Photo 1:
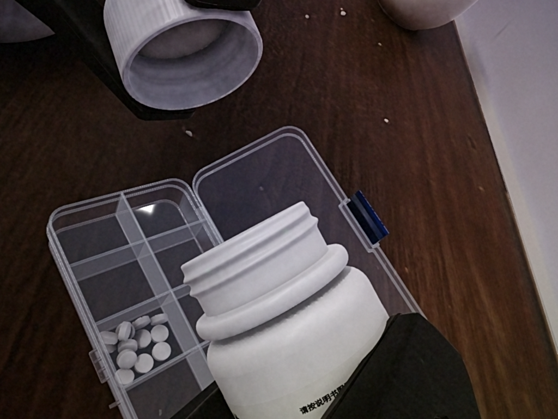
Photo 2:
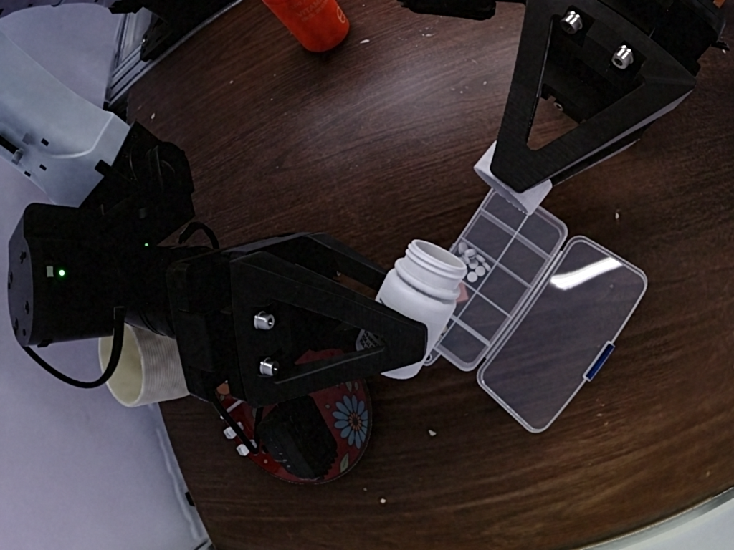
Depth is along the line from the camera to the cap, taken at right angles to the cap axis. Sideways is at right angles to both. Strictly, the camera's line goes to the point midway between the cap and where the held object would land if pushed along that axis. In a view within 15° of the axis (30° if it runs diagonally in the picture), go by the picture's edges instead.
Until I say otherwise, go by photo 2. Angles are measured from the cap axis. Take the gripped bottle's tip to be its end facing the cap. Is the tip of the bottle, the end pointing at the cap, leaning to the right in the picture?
No
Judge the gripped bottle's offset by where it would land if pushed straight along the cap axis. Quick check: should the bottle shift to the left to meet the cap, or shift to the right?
It should shift to the right.
